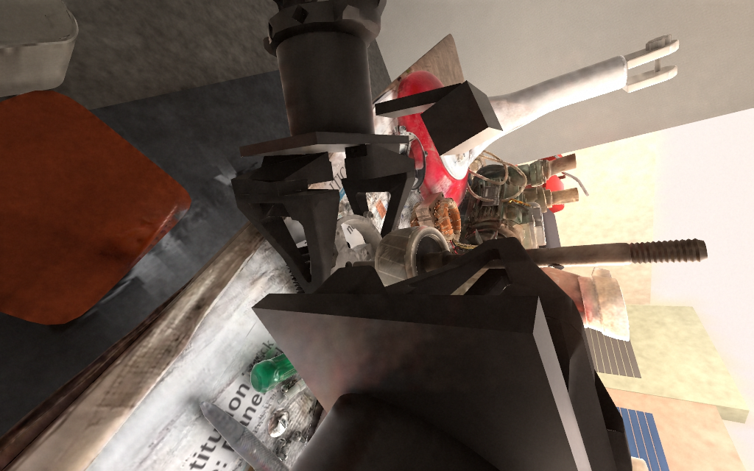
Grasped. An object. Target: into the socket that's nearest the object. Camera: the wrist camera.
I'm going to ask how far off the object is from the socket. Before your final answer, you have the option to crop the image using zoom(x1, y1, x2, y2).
zoom(330, 230, 430, 330)
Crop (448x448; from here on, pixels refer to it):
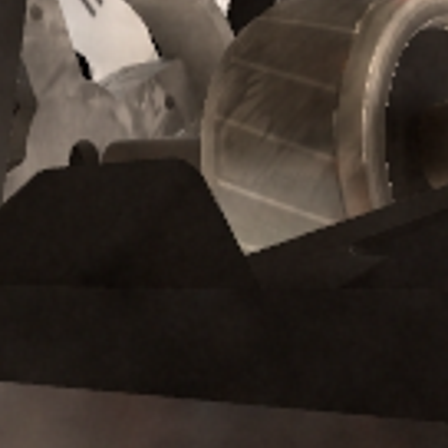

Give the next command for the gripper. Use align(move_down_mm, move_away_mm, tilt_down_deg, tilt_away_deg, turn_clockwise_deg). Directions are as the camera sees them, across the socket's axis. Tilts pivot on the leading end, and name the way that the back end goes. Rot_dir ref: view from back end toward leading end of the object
align(-0.5, 3.7, 0, 9, 0)
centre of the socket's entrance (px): [84, 162]
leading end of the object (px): [119, 163]
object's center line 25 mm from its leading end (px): [225, 158]
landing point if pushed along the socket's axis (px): [70, 166]
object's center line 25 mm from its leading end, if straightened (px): [240, 155]
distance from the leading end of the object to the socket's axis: 3.8 mm
